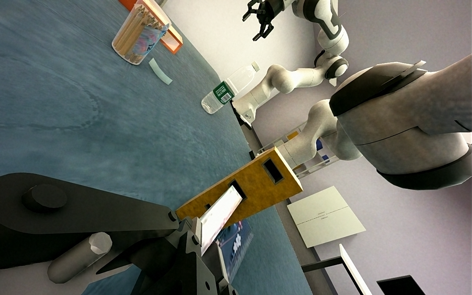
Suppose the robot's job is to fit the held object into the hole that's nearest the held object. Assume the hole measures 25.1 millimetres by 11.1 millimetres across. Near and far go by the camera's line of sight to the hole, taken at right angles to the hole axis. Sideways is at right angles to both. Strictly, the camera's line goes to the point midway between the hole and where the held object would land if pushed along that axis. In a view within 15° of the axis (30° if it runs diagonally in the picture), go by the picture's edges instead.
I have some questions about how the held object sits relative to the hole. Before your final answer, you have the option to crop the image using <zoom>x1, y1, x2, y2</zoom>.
<zoom>170, 150, 270, 250</zoom>
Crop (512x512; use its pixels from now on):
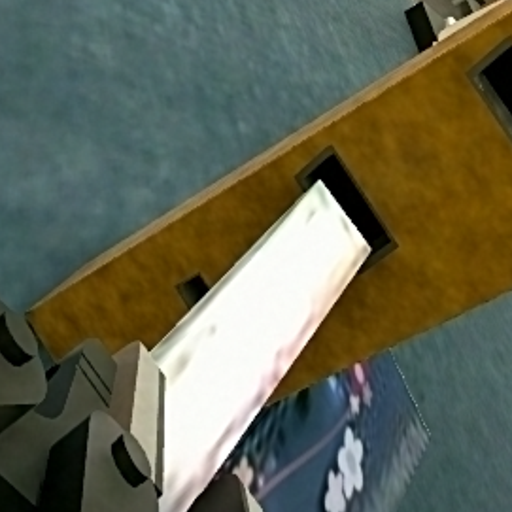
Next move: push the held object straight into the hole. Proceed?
No. Tilt the held object's tail end 5° right and 22° toward the camera, pivoting on its leading end. Then slide it straight in.
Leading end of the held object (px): (337, 218)
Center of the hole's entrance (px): (345, 210)
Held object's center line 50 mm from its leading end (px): (184, 405)
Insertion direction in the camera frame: [0.30, -0.14, 0.94]
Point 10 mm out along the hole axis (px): (331, 230)
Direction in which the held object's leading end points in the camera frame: [0.52, -0.39, 0.76]
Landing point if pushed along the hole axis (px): (343, 208)
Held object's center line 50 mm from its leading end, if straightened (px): (243, 360)
